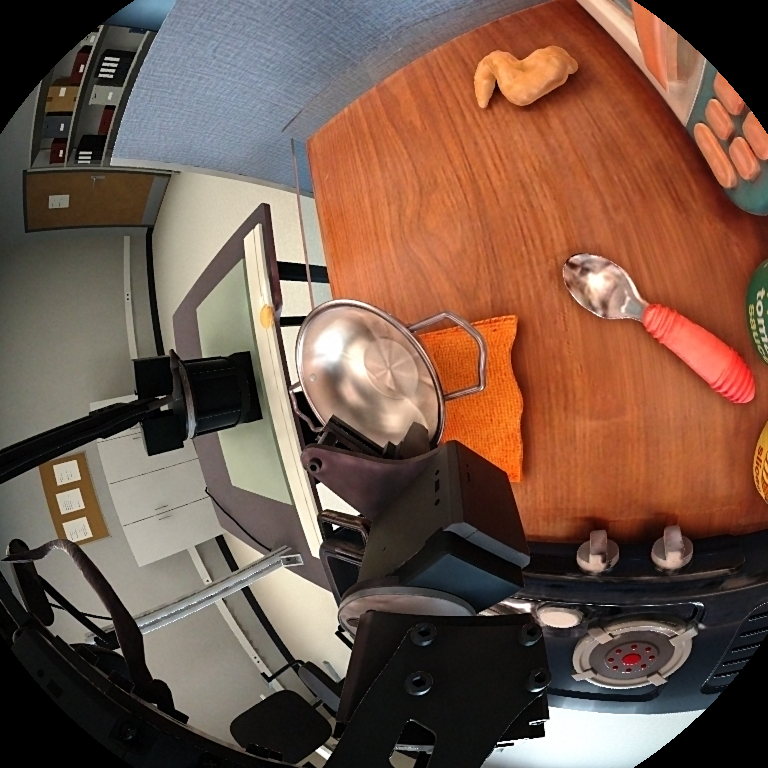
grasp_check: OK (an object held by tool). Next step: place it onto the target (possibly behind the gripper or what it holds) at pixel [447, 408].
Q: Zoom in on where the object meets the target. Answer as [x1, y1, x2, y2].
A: [230, 90, 690, 550]
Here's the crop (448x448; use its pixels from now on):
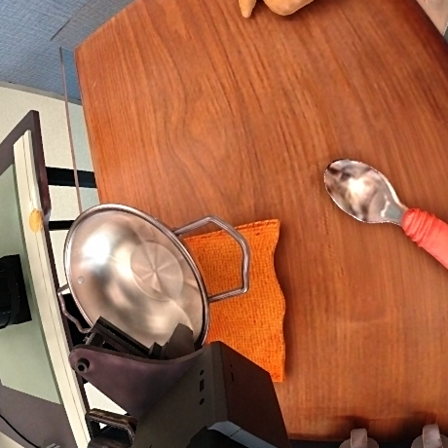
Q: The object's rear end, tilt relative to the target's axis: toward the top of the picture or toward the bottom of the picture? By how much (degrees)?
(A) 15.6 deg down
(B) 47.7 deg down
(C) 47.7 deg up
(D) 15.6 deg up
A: A
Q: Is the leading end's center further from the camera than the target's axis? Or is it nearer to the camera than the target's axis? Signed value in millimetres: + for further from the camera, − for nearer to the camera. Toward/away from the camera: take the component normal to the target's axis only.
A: 9.5
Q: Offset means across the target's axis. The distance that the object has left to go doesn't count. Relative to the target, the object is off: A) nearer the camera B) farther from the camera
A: B
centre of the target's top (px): (211, 309)
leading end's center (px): (156, 271)
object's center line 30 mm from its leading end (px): (125, 293)
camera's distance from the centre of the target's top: 20.9 cm
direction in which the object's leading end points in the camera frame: [0.57, -0.43, 0.70]
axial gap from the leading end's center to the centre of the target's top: 32.9 mm
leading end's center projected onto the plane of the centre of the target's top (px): (184, 265)
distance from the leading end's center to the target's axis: 35.7 mm
